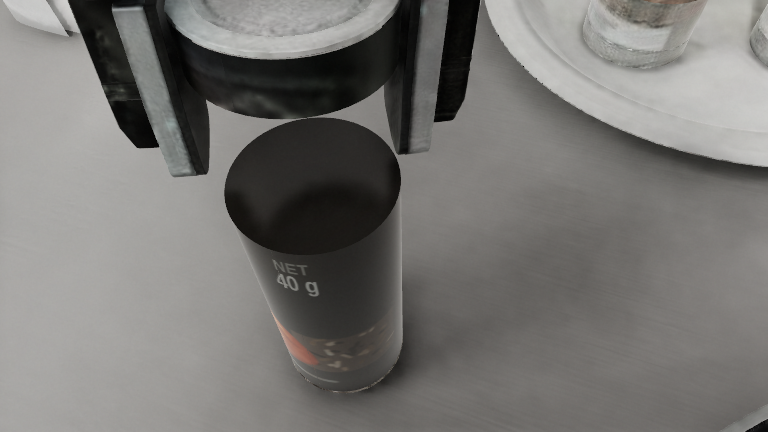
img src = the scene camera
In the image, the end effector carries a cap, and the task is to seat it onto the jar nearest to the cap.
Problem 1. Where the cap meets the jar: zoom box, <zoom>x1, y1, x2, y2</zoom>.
<zoom>90, 0, 470, 380</zoom>
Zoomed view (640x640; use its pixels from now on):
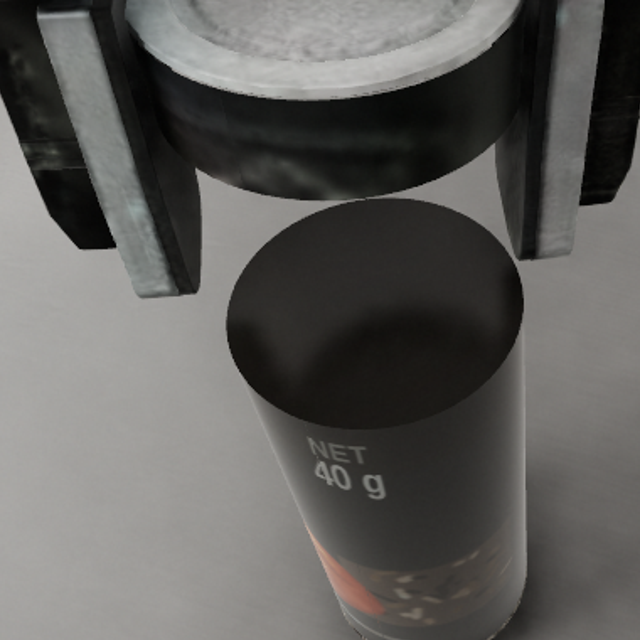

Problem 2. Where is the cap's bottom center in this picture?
[340, 77]

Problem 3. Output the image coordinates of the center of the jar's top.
[375, 303]

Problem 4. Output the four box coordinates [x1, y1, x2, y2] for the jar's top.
[226, 198, 522, 428]

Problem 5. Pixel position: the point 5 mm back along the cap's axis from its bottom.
[335, 37]

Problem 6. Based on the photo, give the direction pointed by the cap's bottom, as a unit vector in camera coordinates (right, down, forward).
[-0.01, 0.62, 0.78]

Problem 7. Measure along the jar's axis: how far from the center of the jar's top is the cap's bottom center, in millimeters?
33 mm

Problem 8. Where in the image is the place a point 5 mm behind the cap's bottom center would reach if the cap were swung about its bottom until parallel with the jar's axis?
[333, 39]

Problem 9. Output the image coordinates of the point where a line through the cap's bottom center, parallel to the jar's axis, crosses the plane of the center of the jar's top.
[379, 274]

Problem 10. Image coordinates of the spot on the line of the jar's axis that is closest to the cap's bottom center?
[334, 108]

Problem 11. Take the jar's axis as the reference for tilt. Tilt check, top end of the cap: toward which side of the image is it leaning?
Right

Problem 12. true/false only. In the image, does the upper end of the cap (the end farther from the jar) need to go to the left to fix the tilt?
true

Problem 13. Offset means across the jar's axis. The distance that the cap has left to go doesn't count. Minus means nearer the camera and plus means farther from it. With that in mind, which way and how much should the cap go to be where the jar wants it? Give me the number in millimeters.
-5 mm

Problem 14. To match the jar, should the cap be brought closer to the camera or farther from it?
Closer

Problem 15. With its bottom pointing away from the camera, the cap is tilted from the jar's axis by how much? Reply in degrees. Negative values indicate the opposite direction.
-3

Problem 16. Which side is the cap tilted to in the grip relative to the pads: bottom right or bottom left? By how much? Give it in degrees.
right, 1°

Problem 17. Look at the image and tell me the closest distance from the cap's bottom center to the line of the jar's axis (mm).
5 mm
